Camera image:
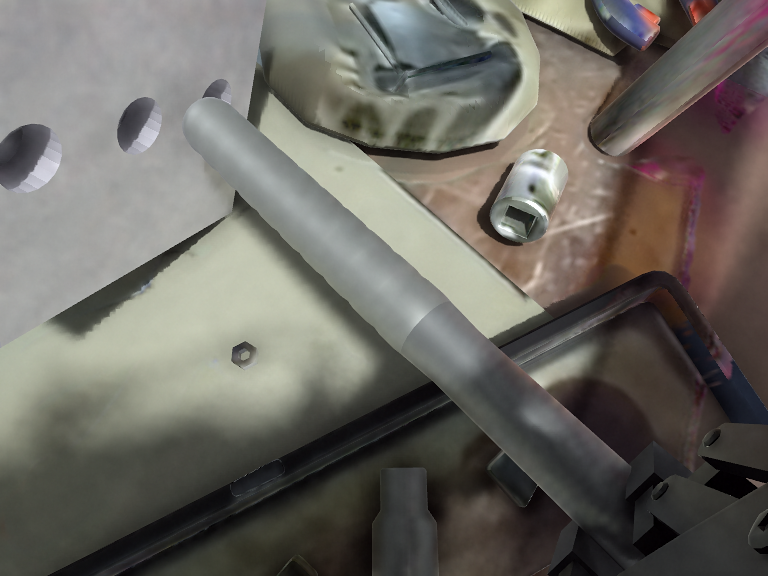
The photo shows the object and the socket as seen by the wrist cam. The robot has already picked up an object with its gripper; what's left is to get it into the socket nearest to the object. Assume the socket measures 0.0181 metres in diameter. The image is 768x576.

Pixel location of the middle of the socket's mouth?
(140, 126)

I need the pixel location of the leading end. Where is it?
(204, 119)

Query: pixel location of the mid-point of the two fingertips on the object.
(643, 516)

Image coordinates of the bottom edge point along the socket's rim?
(128, 154)

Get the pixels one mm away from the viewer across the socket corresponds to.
2.3

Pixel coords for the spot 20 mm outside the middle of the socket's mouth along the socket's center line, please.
(195, 154)

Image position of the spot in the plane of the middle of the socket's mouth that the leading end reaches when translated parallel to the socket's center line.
(162, 98)

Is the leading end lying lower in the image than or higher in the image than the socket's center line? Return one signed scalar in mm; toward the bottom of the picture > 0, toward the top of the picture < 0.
-10.7

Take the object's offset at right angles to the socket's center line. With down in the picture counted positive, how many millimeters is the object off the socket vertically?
-10.7 mm

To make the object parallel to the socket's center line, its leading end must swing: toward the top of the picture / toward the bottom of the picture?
down

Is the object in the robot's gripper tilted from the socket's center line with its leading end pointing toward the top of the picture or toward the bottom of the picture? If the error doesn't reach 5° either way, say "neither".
up

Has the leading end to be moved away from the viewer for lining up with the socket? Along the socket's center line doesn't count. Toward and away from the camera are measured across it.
no

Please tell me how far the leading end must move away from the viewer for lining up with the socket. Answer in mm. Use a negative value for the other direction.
-3.8

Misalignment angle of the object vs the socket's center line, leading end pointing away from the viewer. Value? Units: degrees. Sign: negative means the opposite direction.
17.8

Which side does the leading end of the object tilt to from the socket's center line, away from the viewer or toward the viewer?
away
